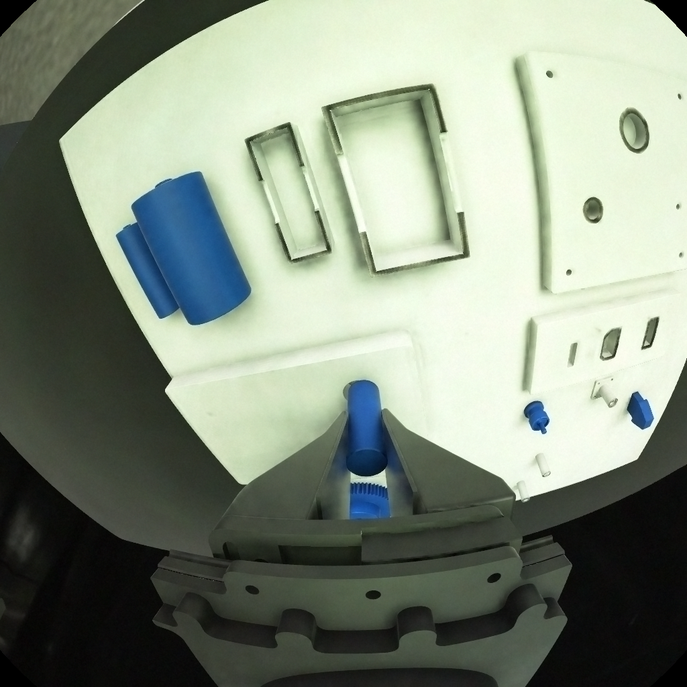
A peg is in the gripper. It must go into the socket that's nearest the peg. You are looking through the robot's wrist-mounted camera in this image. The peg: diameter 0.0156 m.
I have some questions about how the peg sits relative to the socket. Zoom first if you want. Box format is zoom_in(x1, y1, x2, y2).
zoom_in(260, 340, 440, 520)
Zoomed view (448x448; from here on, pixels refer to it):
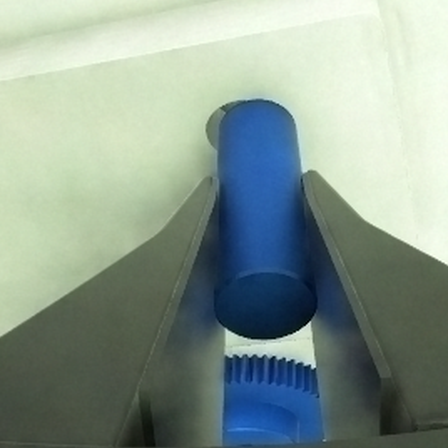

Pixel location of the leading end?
(257, 131)

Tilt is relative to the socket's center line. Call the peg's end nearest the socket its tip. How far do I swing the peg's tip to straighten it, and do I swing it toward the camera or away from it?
10.3°, toward the camera

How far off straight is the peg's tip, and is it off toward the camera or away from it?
10.3°, away from the camera

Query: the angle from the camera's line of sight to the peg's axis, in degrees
32.7°

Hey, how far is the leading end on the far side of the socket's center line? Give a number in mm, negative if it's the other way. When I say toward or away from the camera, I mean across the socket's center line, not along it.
-4.2

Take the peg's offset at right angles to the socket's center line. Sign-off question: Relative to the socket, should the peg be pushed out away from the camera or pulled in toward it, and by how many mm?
Out away from the camera, 4.2 mm

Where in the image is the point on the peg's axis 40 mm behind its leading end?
(263, 266)

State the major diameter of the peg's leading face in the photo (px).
78 px

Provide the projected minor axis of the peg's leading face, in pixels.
65 px

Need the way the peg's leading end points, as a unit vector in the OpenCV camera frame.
[0.03, -0.40, 0.92]

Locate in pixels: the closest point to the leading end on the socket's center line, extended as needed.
(247, 146)

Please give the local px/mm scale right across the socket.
4.8

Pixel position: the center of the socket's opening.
(247, 132)

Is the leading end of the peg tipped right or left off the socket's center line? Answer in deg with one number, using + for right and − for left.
-2.3

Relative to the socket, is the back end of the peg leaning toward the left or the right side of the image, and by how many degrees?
Toward the right side, 2.3 degrees

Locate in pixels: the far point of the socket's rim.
(246, 161)

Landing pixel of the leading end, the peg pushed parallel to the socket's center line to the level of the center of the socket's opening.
(257, 117)

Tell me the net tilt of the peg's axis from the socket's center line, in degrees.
10.5°
